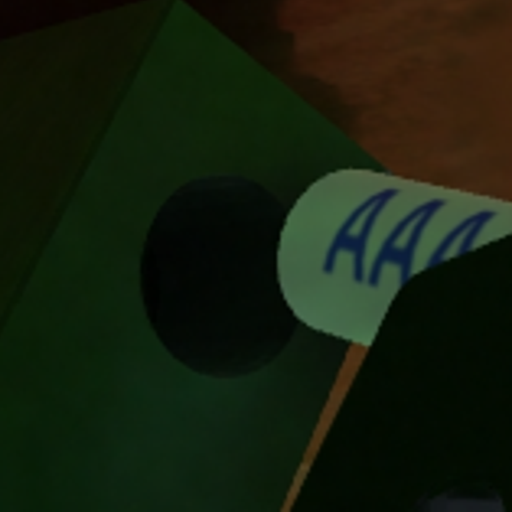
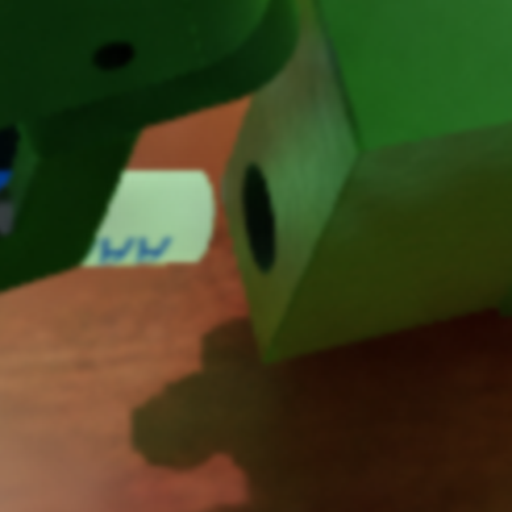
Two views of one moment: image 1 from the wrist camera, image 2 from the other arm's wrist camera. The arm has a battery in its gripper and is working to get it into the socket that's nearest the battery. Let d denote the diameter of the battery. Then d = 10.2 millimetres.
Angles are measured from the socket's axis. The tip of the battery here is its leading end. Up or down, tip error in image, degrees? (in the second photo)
Down 9.5°
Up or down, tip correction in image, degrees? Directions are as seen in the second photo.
Up 9.5°
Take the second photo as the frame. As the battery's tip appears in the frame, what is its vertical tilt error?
Tip tilted down
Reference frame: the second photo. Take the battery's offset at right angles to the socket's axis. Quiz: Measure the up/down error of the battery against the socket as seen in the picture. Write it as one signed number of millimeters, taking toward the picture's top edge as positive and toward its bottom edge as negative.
+1.6 mm
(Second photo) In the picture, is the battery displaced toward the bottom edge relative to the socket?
No
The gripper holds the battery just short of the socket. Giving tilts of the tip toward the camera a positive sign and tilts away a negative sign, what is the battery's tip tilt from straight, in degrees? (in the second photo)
-9.5°
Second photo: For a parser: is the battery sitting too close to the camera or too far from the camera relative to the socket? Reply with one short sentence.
It is too far from the camera.
